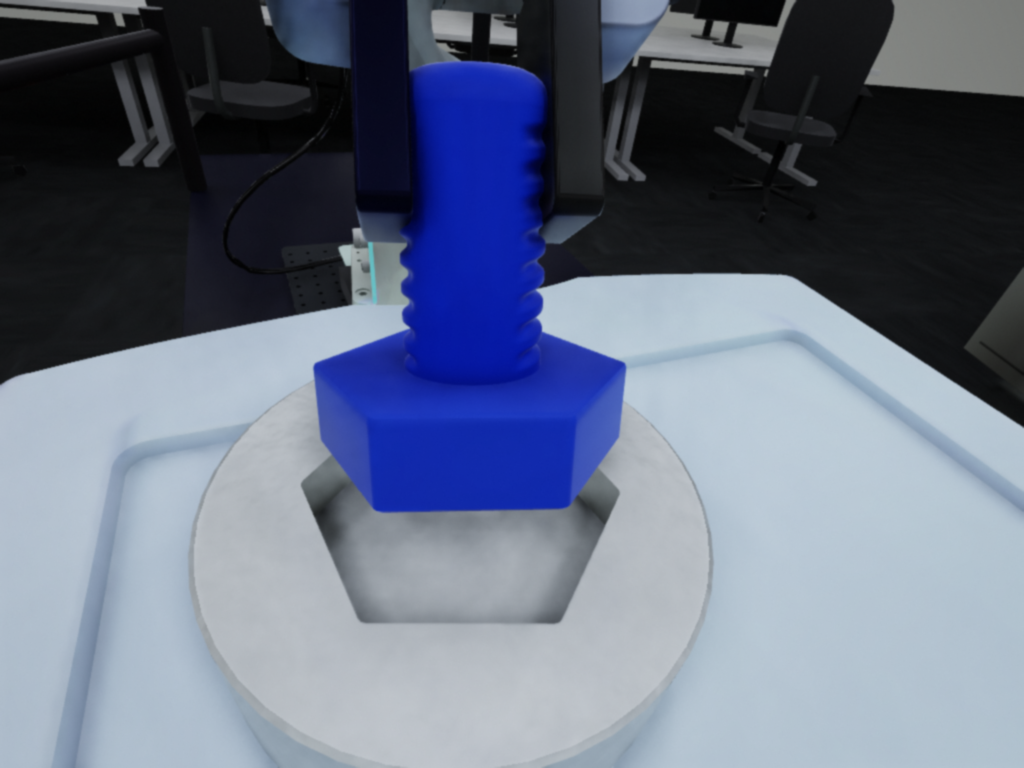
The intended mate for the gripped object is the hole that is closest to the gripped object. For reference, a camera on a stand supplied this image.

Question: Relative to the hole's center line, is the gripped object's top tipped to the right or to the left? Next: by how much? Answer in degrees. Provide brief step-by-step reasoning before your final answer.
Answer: Lower end at (472, 439)
50 mm back along its center line: (471, 125)
If it were straight, that would be at (494, 138)
The difference has a component of 25.6 px to the left
At about 7.66 px/mm, that's 25.6 / 7.66 = 3.3 mm
Its top leans asin(3.3 / 50) = 4° that way, so its lower end points to the right
=> Left, 4 deg
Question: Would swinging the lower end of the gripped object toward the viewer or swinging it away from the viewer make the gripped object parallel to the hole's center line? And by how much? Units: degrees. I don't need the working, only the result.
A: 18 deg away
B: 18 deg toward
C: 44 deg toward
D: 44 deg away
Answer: A
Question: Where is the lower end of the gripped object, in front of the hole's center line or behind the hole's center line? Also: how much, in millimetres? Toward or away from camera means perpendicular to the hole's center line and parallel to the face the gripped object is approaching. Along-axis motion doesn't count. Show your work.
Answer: Lower end at (472, 439), hole at (464, 487)
Gap along the axis ≈ 9.5 mm
Pushed straight in, it lands at (470, 475)
Its miss has a component of 12.0 px away from the viewer
Scale that way ≈ 4.17 px/mm
Offset = 12.0 / 4.17 = 2.9 mm
=> Behind, 2.9 mm
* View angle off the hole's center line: 40 deg
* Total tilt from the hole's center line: 19 deg
